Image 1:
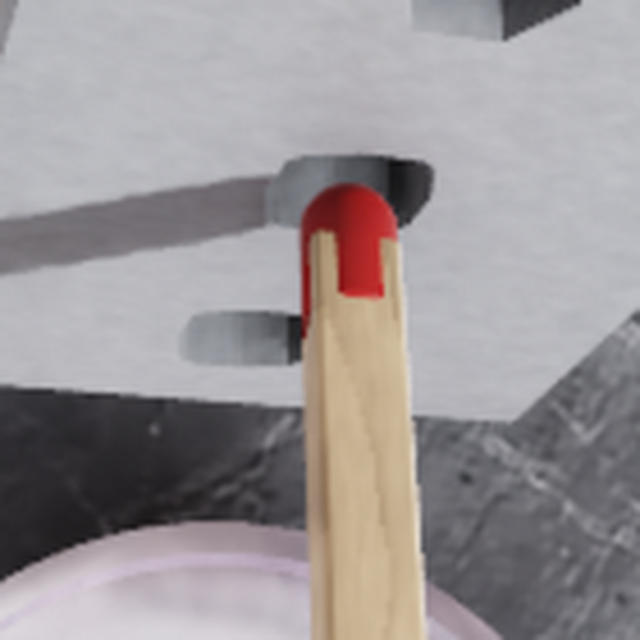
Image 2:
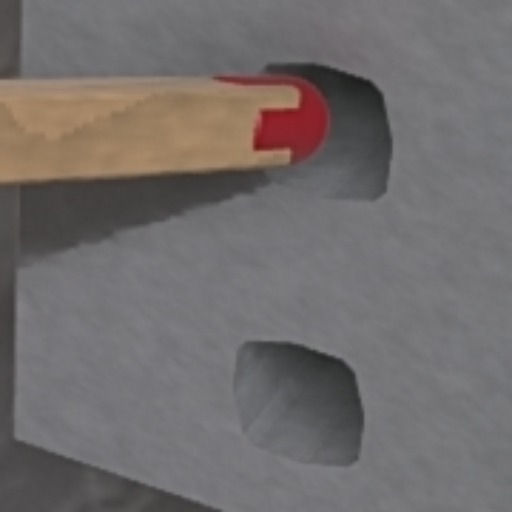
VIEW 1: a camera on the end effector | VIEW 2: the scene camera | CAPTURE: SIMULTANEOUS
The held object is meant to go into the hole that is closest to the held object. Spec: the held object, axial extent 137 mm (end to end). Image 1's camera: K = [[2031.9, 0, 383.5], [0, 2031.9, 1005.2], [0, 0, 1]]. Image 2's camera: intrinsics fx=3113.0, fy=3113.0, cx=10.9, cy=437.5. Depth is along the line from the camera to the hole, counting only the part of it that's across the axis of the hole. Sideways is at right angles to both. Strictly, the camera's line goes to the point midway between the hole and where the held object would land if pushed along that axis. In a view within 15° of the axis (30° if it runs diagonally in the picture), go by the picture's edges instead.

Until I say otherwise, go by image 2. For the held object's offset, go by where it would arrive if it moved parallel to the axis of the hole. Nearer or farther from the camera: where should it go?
farther

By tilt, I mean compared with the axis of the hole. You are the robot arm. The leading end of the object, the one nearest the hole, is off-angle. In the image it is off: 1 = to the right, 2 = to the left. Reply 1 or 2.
1

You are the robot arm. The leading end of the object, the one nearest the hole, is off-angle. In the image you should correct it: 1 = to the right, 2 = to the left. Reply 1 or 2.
2

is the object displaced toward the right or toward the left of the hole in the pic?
toward the left

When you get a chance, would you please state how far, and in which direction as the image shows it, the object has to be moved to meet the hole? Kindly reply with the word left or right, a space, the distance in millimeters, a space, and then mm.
right 2 mm

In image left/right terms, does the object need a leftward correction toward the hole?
No

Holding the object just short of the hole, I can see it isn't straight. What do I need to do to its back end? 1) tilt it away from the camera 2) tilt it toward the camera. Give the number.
1

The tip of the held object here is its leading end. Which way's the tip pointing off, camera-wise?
Away from the camera.
